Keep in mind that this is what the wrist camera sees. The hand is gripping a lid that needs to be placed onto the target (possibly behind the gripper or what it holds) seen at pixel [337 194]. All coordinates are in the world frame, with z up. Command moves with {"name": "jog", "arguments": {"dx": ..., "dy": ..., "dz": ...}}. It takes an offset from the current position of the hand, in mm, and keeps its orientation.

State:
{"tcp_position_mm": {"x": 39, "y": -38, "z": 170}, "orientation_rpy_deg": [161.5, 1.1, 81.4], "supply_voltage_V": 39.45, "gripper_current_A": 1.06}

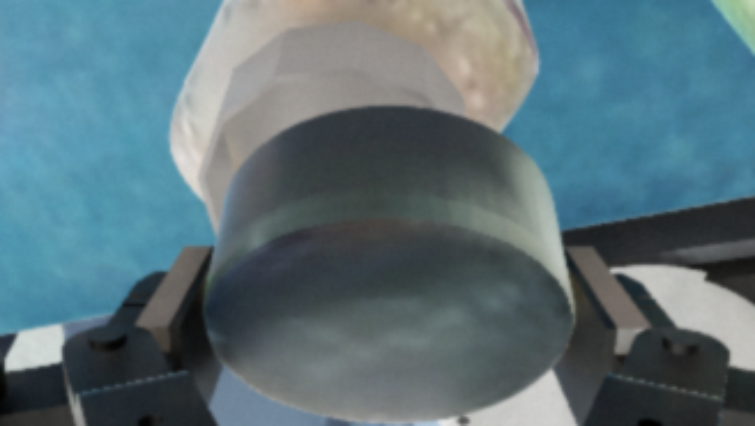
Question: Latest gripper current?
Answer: 1.06 A

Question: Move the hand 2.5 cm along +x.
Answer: {"name": "jog", "arguments": {"dx": 25, "dy": 0, "dz": 0}}

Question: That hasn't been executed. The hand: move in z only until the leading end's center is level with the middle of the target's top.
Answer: {"name": "jog", "arguments": {"dx": 0, "dy": 0, "dz": -12}}
